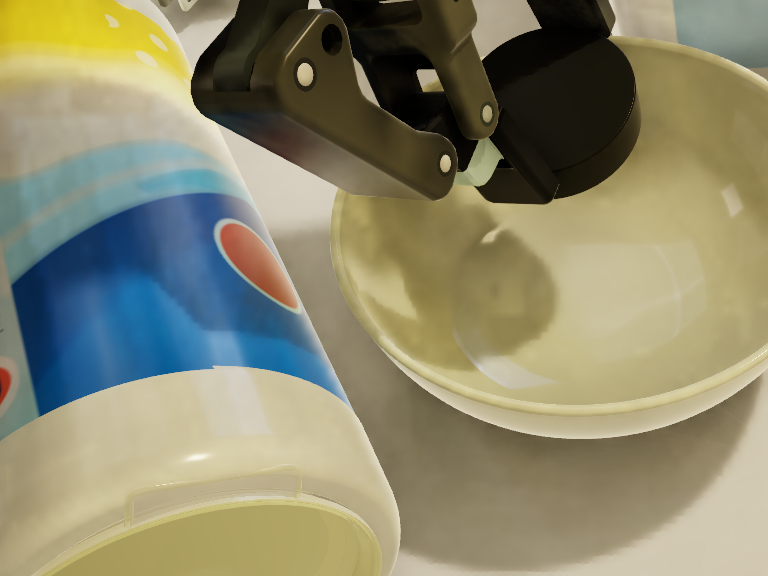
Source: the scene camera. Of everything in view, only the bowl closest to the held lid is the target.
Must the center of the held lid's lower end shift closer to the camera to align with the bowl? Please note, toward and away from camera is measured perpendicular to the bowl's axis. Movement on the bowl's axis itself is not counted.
yes
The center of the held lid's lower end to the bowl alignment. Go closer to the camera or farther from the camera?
closer
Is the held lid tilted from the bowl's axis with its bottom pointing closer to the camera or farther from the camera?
farther
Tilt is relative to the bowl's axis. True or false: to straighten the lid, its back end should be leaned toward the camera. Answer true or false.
false
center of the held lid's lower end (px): (554, 126)
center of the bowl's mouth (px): (575, 198)
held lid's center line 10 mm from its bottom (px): (547, 106)
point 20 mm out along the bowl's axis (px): (571, 146)
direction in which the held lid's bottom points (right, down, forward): [0.32, 0.43, 0.84]
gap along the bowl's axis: 8.8 mm
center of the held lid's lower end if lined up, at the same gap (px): (573, 175)
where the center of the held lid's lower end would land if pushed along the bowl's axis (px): (556, 148)
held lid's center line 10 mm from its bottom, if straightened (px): (552, 99)
